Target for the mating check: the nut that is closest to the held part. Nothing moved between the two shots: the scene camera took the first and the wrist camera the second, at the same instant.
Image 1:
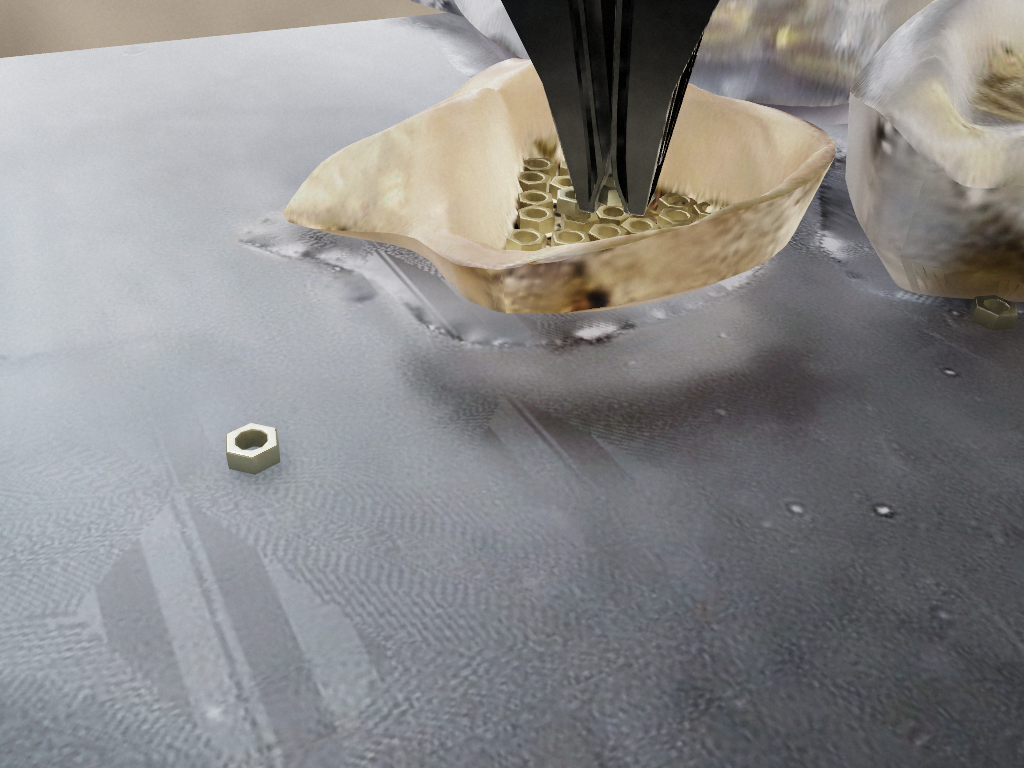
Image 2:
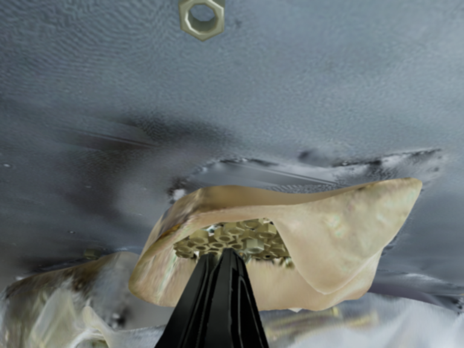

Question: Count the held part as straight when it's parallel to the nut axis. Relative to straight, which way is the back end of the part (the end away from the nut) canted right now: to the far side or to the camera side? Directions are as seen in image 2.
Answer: Camera side
